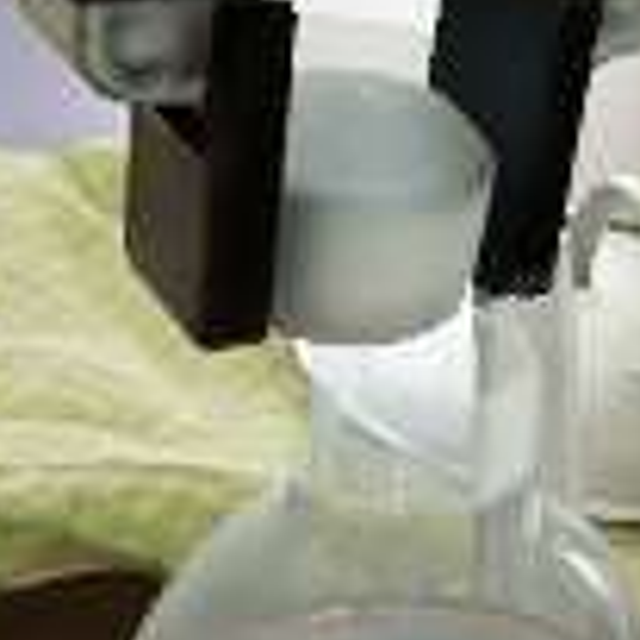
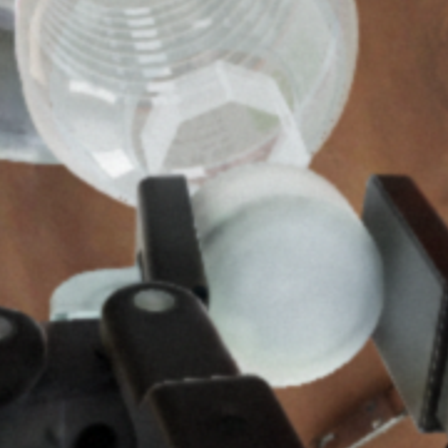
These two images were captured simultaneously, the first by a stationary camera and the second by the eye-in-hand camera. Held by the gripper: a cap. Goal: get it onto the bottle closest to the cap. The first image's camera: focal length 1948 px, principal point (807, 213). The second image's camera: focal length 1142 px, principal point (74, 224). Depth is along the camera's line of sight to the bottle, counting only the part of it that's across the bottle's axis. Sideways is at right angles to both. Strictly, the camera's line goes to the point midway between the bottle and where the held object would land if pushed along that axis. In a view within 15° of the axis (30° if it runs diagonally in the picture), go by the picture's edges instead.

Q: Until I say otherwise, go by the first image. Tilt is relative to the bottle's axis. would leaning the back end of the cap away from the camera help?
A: yes
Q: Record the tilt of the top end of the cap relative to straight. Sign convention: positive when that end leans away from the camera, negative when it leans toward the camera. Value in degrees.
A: -8°
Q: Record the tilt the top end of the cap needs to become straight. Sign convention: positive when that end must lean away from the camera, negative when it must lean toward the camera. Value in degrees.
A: 8°
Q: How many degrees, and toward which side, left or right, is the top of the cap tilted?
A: 7 degrees, right
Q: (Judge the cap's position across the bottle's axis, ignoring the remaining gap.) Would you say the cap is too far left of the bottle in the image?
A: Yes
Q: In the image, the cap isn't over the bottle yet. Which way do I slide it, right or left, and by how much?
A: Right, 10.4 mm
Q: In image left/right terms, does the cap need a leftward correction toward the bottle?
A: No
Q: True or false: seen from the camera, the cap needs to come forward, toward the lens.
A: True
